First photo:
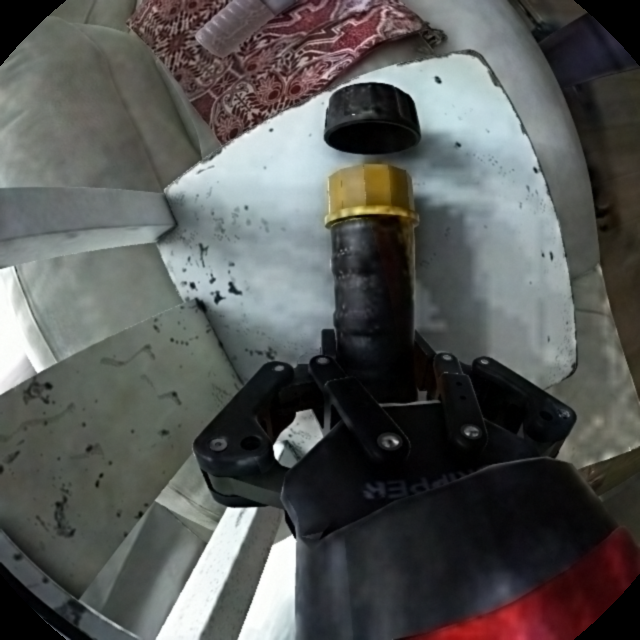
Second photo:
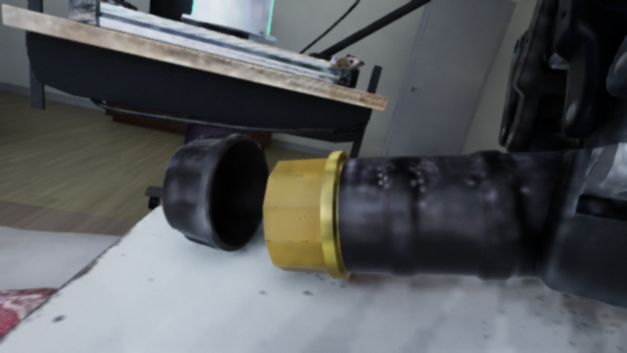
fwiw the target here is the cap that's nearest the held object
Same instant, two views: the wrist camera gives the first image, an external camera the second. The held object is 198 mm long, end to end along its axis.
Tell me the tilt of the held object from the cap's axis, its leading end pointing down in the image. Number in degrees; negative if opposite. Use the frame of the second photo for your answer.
7
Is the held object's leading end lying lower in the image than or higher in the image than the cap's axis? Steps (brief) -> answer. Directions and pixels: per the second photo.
Leading end at (286, 213), cap at (243, 193)
Gap along the axis ≈ 22.1 mm
Pushed straight in, it lands at (241, 207)
Its miss has a component of 14.5 px down in the image
Scale that way ≈ 2.26 px/mm
Offset = 14.5 / 2.26 = 6.4 mm
Answer: lower
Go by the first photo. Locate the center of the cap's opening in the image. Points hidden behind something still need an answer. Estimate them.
(372, 140)
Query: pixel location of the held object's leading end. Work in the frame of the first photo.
(369, 180)
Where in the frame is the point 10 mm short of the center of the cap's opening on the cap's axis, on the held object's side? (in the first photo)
(373, 156)
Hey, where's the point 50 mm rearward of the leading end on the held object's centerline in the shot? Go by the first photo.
(374, 270)
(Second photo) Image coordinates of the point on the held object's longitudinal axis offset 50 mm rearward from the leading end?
(410, 214)
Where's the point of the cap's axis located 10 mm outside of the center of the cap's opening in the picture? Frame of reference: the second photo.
(263, 195)
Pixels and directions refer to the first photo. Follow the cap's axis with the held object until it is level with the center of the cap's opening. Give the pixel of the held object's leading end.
(367, 144)
